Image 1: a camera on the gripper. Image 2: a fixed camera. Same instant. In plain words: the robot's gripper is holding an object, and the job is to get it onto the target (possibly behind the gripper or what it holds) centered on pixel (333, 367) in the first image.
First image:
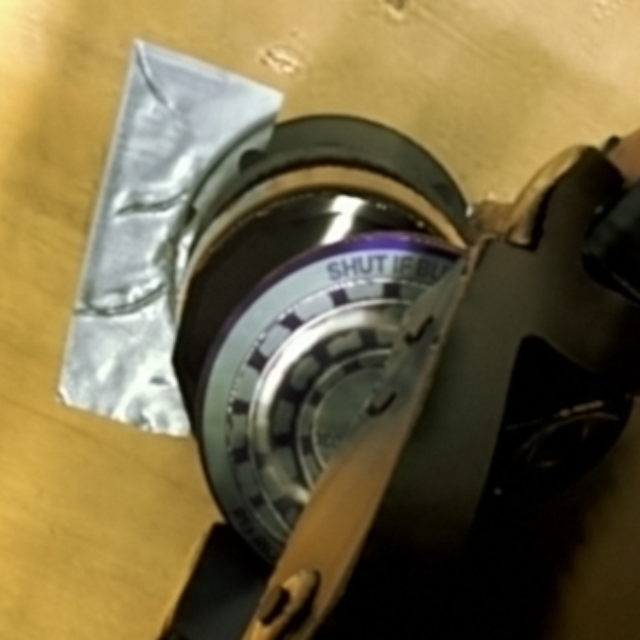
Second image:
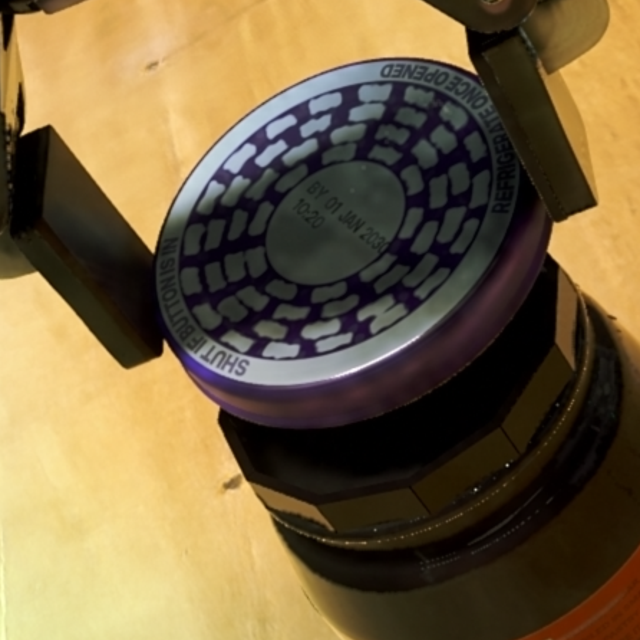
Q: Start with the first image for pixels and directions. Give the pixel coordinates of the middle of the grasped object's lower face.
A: (387, 427)
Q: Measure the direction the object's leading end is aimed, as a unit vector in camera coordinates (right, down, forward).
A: [0.09, -0.30, 0.95]
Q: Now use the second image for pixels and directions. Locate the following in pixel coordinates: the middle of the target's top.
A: (381, 346)
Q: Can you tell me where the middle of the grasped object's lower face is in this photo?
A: (353, 248)
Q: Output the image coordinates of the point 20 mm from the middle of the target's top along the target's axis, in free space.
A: (322, 265)
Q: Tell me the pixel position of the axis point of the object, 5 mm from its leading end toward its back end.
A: (340, 230)
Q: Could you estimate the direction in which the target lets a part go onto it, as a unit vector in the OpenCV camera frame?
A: [0.53, 0.63, 0.57]
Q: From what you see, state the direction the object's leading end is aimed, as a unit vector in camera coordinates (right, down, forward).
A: [0.49, 0.55, 0.68]
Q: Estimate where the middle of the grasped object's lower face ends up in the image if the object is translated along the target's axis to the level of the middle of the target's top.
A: (381, 288)
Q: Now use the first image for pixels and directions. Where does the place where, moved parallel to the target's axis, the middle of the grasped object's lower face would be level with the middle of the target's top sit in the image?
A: (383, 411)
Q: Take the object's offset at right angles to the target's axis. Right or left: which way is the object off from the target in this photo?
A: It's off to the right.
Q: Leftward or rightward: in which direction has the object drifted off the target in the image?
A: Rightward
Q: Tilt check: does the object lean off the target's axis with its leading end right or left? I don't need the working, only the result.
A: Right
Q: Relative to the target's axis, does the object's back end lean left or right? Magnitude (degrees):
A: 7° left
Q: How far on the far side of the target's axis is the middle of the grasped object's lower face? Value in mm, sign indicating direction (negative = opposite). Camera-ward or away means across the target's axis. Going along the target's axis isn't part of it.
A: 9.8
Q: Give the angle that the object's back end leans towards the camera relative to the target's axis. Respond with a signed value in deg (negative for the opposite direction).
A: 4
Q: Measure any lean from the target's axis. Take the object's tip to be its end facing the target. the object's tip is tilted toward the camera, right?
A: no
